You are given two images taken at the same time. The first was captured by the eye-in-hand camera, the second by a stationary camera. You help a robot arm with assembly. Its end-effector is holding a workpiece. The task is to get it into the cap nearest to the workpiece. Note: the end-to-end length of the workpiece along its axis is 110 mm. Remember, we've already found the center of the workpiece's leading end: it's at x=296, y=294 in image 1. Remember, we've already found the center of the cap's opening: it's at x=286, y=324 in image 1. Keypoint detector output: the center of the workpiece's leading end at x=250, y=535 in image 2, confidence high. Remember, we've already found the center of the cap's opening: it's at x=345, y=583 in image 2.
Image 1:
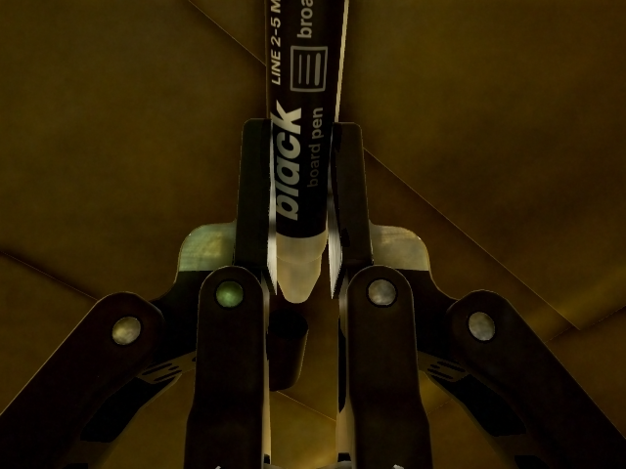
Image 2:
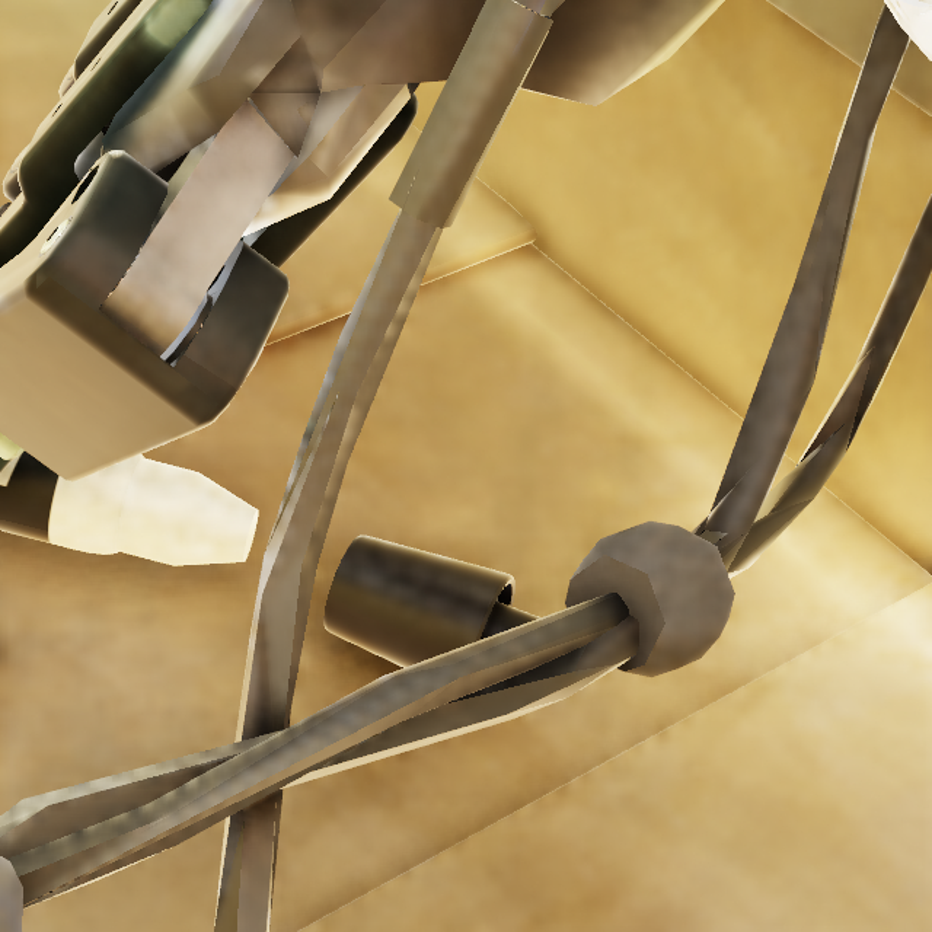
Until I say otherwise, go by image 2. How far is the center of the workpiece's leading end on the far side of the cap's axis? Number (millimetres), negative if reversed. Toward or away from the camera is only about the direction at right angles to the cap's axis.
-1.6
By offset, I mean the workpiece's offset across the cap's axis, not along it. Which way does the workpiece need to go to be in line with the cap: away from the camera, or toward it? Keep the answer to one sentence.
It needs to go away from the camera.
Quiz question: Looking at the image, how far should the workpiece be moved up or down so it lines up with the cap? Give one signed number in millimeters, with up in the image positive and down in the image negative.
-1.7 mm
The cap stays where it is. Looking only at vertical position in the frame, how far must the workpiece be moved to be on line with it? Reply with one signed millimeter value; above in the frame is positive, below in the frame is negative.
-1.7 mm
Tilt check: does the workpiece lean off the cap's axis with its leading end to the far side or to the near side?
far side
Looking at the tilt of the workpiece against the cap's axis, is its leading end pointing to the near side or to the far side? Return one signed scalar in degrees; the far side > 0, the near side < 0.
9
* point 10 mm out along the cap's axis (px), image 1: x=292, y=302
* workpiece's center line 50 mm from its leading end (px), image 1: x=301, y=152
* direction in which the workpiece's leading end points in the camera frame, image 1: [-0.05, 0.82, 0.57]
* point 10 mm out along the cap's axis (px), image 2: x=284, y=560
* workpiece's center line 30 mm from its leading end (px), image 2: x=57, y=485
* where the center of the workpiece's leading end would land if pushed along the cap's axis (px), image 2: x=347, y=571
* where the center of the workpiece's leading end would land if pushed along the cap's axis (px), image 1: x=287, y=329
